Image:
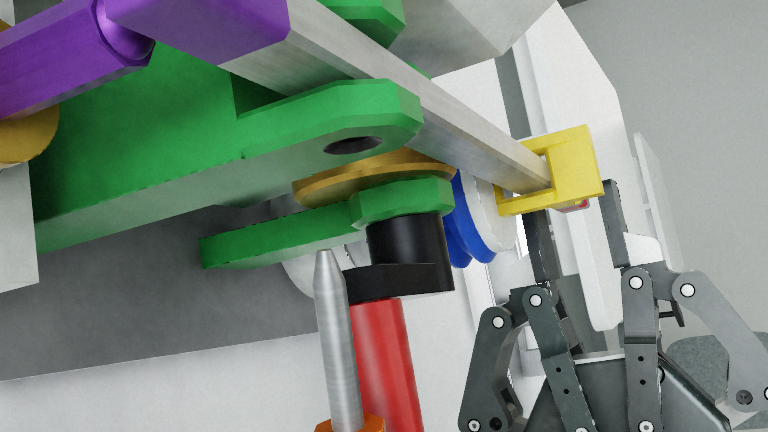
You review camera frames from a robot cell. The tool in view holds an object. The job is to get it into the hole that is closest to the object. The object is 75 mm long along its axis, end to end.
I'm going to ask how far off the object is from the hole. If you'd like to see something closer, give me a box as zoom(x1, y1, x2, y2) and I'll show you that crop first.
zoom(60, 32, 460, 432)
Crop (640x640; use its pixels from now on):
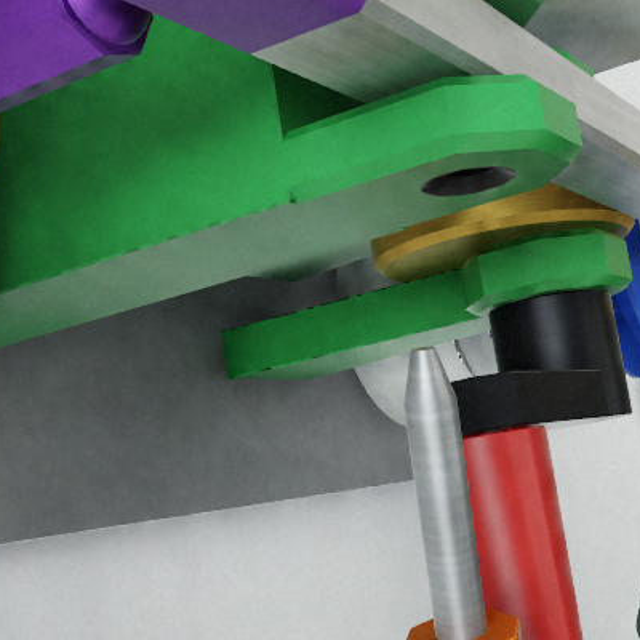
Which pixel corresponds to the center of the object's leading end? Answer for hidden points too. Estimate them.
(423, 348)
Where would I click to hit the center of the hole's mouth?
(468, 181)
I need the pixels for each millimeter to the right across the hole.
9.2
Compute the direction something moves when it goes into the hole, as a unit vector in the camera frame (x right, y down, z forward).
[-0.17, -0.97, 0.16]
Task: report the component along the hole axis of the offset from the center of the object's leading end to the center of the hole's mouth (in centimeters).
1.65 cm
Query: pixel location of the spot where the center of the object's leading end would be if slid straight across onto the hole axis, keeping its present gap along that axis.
(492, 329)
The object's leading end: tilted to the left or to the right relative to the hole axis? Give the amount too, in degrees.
Right, 2°
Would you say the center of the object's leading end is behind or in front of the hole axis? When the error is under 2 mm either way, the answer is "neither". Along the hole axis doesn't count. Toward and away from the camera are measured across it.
Behind
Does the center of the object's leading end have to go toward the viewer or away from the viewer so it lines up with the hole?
Toward
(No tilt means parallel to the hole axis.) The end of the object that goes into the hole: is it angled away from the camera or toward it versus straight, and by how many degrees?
Toward the camera, 15°
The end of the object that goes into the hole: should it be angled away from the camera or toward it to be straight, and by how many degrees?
Away from the camera, 15°
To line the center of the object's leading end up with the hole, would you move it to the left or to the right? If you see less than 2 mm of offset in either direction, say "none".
Right
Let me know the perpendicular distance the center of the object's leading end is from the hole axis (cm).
1.01 cm
